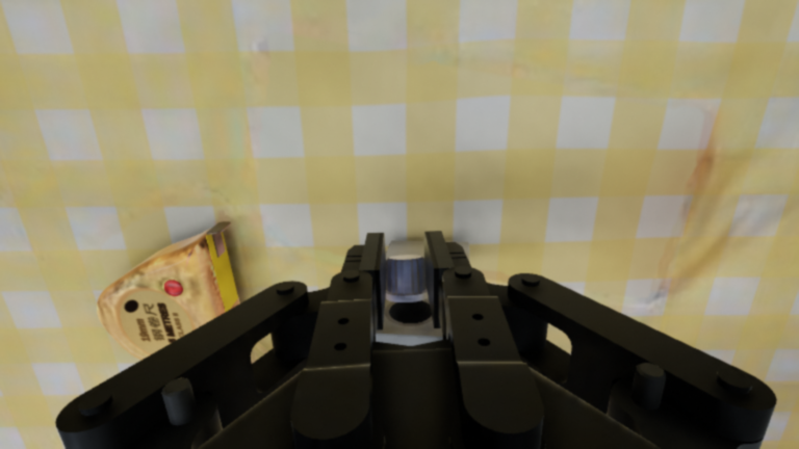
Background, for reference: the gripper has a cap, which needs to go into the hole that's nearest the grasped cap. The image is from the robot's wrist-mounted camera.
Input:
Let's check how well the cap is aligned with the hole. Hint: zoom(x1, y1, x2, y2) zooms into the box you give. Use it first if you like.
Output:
zoom(350, 240, 460, 350)
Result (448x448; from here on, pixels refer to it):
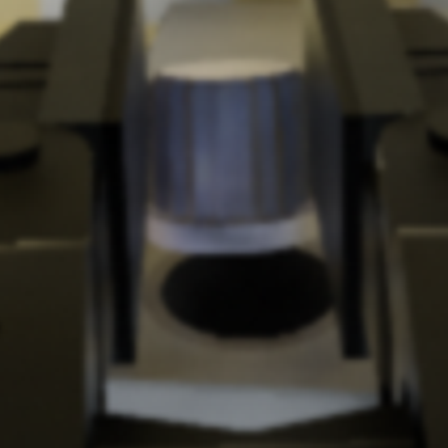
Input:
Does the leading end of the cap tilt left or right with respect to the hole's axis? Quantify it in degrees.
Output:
0 deg
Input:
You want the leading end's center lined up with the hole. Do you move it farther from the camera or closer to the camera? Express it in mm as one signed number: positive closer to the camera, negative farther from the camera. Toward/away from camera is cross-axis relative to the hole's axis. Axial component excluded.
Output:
-0.1
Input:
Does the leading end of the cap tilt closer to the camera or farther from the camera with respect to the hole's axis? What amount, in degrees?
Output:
closer, 17 deg
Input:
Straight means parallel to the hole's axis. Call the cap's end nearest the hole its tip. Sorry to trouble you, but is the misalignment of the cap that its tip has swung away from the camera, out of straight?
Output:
No
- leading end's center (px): (232, 232)
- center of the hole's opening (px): (249, 287)
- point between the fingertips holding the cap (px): (226, 86)
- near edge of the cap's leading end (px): (233, 253)
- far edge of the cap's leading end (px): (232, 213)
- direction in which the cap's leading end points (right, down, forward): [0.04, 1.00, 0.05]
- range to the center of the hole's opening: 16.6 cm
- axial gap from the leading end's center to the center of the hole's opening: 6.5 mm
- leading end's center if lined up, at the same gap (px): (247, 231)
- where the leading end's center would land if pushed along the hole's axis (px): (235, 289)
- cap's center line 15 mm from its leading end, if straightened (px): (227, 95)
